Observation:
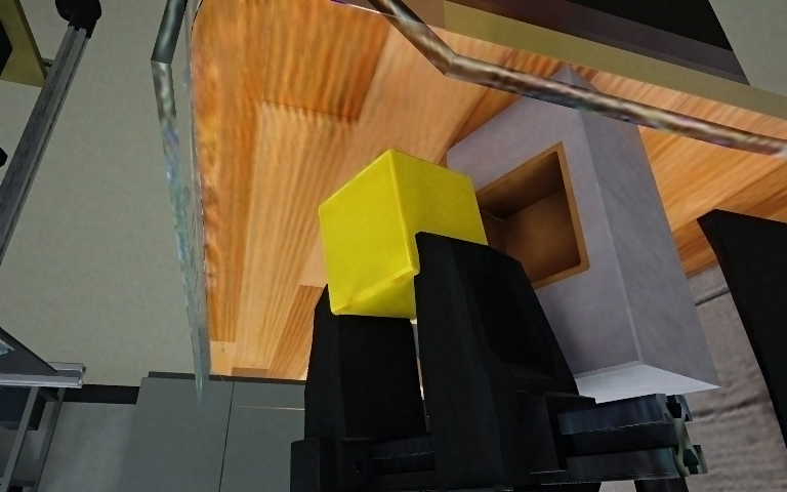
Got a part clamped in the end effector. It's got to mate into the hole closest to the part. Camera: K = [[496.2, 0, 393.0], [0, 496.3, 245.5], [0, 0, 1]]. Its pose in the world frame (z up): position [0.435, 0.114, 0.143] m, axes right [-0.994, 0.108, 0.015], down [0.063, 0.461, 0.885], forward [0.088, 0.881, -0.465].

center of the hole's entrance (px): (515, 229)
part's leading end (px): (443, 250)
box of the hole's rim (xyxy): [466, 149, 581, 305]
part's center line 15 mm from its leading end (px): (400, 242)
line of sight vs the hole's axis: 44 degrees
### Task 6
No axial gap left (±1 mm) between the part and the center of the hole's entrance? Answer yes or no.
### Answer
no
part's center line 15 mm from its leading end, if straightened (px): (399, 234)
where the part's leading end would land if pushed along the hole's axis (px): (482, 265)
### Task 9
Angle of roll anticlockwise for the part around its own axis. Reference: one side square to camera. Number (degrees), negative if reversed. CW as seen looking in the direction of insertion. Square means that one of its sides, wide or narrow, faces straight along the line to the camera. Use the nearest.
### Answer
31
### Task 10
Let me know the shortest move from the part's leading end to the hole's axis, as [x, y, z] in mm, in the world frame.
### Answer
[-9.0, -9.0, -6.0]
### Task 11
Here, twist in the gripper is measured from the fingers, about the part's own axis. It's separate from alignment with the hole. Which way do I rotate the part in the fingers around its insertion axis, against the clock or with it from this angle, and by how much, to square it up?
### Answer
With the clock, 2°
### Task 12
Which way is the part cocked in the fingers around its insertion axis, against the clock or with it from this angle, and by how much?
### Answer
Against the clock, 2°
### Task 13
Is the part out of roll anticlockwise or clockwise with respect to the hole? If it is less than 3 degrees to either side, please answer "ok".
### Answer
ok
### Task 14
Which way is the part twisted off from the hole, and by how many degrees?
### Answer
Counterclockwise, 2°
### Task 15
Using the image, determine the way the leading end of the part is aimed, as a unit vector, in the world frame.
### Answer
[-0.68, 0.71, -0.17]
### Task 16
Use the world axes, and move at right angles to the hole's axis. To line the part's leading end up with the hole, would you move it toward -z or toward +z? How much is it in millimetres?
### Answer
6.0 mm -z
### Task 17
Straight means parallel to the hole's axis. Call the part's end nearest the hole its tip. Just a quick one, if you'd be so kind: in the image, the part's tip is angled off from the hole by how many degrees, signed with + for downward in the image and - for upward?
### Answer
-7°
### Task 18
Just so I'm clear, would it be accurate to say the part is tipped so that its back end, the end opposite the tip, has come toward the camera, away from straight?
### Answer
Yes
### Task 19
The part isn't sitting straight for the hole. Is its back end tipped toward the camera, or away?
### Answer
Toward
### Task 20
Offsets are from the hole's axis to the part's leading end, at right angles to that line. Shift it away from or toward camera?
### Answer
Toward
